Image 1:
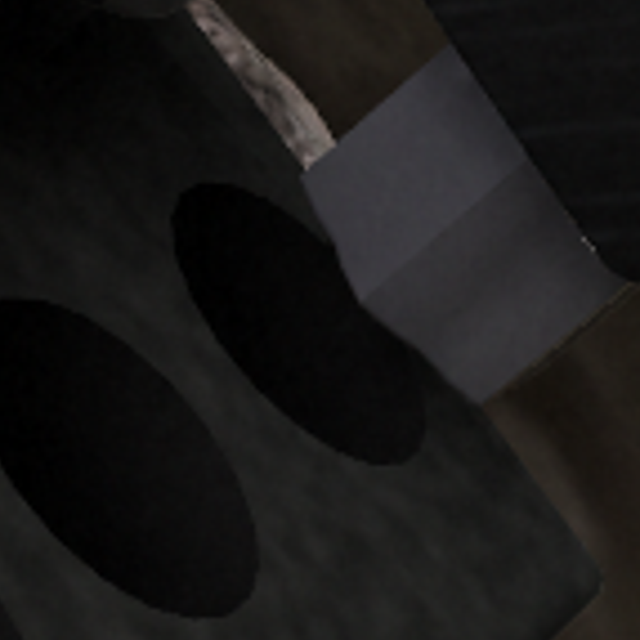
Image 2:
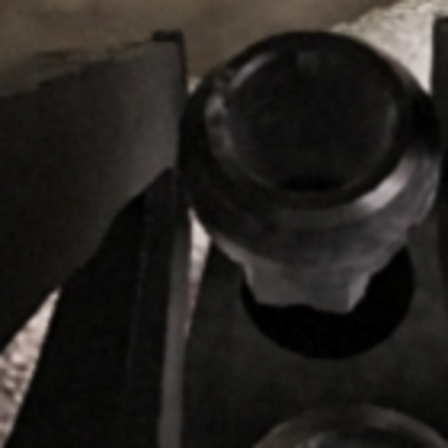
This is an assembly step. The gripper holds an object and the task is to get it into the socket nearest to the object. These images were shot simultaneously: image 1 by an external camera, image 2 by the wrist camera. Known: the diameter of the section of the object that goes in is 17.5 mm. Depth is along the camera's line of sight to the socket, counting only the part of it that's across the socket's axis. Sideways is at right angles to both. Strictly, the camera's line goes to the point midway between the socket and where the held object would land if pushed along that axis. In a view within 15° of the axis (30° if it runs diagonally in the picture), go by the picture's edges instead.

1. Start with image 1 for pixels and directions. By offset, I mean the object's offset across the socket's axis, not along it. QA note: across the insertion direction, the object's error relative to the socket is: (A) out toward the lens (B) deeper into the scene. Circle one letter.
B

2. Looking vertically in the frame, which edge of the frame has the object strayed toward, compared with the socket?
The bottom edge

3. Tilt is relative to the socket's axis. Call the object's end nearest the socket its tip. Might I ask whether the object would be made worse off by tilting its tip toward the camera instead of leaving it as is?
Yes

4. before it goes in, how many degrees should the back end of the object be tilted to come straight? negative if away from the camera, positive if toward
+5°

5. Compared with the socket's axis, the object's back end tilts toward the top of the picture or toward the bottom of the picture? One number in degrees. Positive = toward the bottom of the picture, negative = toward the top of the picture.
-1
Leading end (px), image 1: [411, 283]
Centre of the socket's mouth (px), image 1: [300, 323]
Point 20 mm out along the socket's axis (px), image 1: [573, 93]
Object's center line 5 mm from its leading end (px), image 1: [480, 224]
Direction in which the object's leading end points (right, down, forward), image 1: [-0.71, 0.58, 0.39]
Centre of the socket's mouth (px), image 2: [326, 277]
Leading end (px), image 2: [311, 240]
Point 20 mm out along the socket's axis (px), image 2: [345, 207]
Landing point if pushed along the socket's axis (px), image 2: [308, 257]
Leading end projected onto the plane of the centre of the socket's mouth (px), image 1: [338, 344]

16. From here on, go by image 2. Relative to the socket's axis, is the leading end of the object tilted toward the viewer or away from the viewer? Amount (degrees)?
Away, 2°

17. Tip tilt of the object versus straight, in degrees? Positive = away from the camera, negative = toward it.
+2°

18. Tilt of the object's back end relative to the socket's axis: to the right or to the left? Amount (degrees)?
Left, 4°

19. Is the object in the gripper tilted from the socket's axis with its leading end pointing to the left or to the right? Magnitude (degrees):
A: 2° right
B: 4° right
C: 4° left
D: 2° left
B
